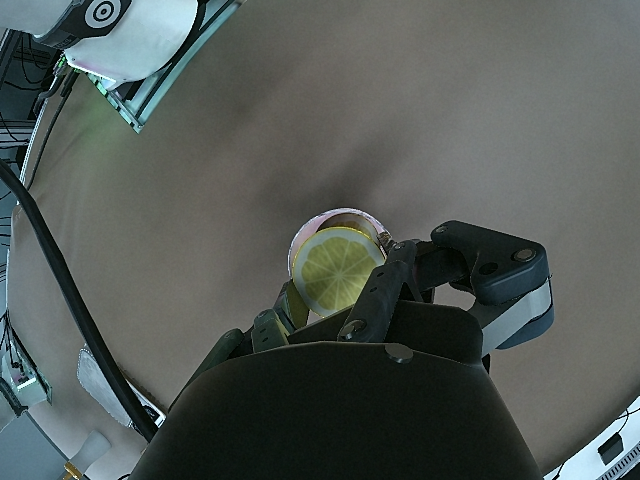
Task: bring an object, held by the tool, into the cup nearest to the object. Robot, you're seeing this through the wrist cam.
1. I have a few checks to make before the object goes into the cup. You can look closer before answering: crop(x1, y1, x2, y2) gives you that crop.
crop(260, 170, 470, 380)
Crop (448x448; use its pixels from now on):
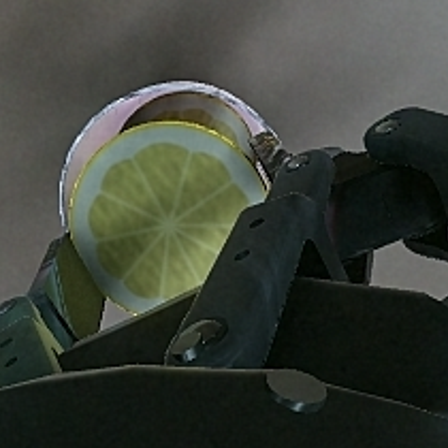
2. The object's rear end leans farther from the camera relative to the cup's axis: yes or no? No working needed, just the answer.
No
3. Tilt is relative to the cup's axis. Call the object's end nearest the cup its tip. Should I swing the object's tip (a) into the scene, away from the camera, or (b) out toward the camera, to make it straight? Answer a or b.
b
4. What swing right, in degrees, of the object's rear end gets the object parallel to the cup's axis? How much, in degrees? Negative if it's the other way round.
3
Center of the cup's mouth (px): (176, 205)
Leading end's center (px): (170, 222)
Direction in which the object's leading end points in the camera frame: [0.17, -0.09, 0.98]
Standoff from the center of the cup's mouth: 16.5 mm
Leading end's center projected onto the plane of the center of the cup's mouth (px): (174, 204)
